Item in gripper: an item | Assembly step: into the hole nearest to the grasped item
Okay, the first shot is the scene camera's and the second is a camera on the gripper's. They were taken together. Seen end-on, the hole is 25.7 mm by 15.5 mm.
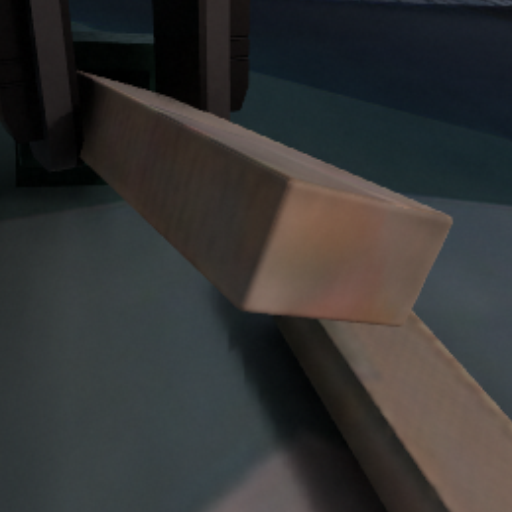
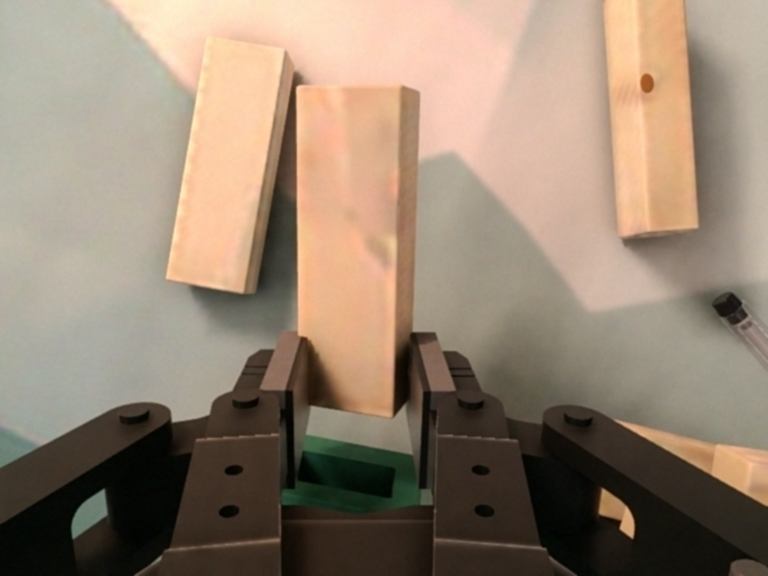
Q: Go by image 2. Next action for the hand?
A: Tilt the item's back end 8° right, pivoting on its leading end. Roll it 15° counterclockwise, as seen from its back end. Then slide it straight in.
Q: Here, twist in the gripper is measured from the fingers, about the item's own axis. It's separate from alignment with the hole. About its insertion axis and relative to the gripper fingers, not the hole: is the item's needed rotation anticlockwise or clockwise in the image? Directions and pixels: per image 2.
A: anticlockwise
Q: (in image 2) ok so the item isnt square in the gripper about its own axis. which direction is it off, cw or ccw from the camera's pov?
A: cw
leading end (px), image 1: (116, 116)
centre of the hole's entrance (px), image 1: (99, 100)
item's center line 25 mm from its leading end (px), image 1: (163, 144)
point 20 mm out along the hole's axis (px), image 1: (114, 117)
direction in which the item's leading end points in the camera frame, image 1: [-0.35, -0.36, 0.86]
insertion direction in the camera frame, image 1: [-0.22, -0.36, 0.91]
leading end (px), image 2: (355, 401)
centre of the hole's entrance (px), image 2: (345, 473)
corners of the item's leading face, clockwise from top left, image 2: (297, 404), (322, 384), (411, 398), (393, 420)
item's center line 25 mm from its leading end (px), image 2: (356, 304)
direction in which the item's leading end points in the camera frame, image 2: [-0.02, 0.98, 0.21]
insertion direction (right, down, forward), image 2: [-0.16, 0.96, 0.22]
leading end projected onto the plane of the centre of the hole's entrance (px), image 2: (343, 473)
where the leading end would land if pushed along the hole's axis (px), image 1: (100, 99)
